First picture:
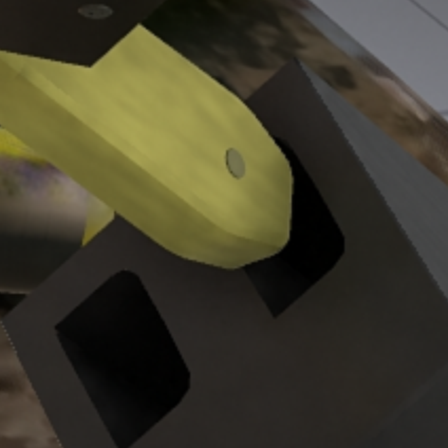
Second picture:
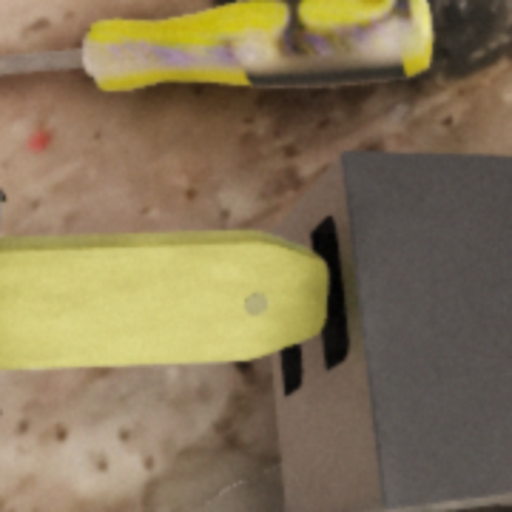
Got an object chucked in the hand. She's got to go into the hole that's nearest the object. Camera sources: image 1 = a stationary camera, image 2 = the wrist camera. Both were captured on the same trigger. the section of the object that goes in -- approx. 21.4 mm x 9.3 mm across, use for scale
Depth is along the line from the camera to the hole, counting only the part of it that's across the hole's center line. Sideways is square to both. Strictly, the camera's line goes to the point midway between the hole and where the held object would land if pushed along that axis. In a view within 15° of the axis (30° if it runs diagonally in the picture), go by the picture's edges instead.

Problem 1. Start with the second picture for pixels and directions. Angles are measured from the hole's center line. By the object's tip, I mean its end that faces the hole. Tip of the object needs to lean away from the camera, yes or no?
Yes
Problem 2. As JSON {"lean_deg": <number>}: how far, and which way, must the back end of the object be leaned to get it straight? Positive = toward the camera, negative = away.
{"lean_deg": 2}
